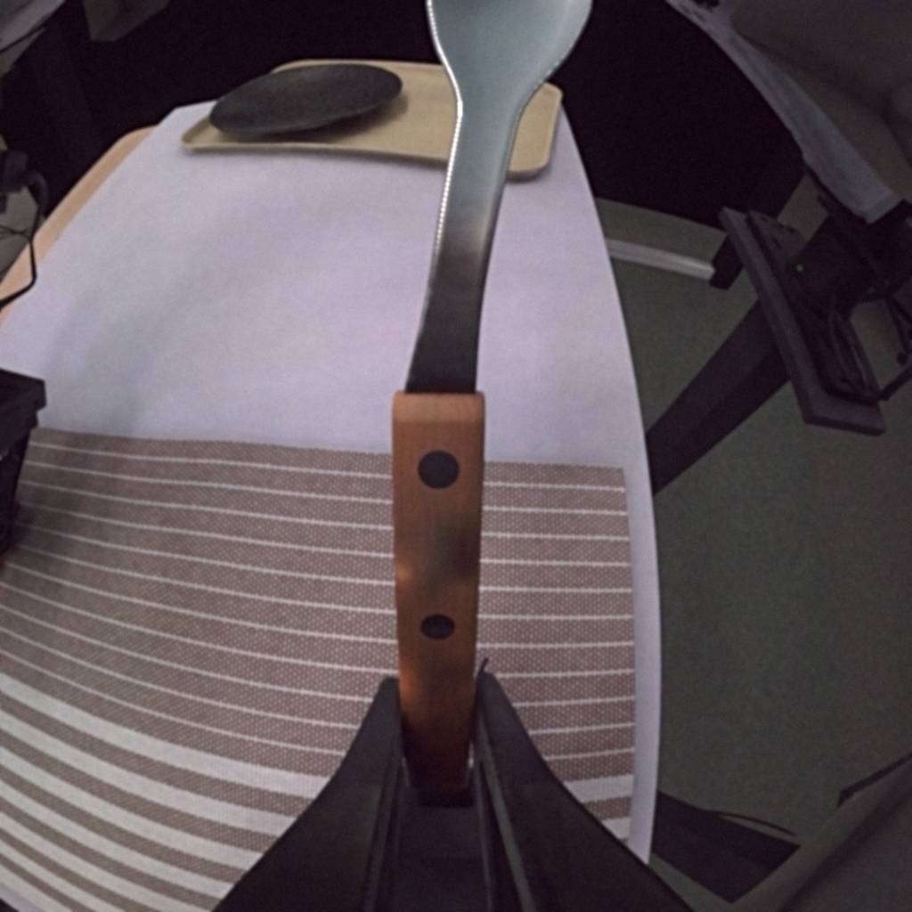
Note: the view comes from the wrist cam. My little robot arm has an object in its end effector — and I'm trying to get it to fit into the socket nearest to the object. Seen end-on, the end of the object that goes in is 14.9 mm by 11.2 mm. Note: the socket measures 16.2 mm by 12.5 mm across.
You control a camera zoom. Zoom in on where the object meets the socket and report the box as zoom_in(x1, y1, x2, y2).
zoom_in(260, 542, 630, 912)
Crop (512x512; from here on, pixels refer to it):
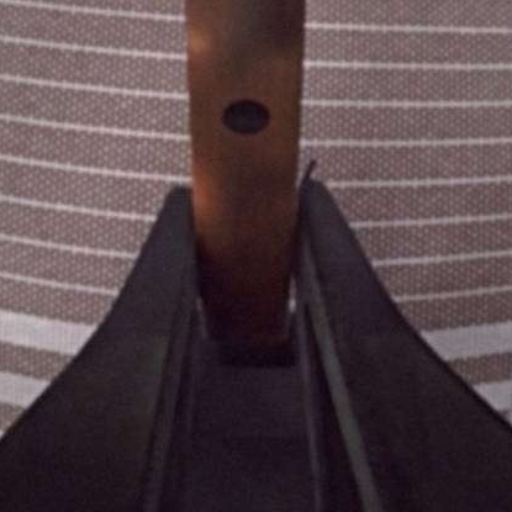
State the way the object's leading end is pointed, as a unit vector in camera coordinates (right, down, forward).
[-0.04, 0.93, 0.36]
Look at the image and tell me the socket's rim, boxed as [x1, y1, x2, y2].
[214, 323, 297, 368]
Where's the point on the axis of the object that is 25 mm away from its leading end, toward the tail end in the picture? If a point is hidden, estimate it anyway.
[247, 250]
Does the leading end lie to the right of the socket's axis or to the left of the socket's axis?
left
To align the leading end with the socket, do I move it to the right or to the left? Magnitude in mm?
2 mm right
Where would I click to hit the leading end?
[245, 323]
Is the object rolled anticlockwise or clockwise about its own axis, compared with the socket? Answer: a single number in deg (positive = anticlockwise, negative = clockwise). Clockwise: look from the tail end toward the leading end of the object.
0
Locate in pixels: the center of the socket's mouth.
[256, 345]
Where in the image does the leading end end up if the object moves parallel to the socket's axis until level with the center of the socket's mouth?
[244, 371]
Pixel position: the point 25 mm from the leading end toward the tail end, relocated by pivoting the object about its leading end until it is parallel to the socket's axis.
[247, 225]
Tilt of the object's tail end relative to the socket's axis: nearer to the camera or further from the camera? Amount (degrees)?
13° nearer
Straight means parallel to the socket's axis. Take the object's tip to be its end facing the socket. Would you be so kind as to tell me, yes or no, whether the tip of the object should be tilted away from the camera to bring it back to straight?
No
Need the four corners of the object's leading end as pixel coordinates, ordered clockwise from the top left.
[208, 299], [283, 302], [283, 347], [205, 345]
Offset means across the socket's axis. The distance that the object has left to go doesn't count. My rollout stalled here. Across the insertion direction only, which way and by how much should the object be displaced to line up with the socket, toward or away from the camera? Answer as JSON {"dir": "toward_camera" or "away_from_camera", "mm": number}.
{"dir": "away_from_camera", "mm": 7}
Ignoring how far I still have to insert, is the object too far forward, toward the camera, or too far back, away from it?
It's too far forward.
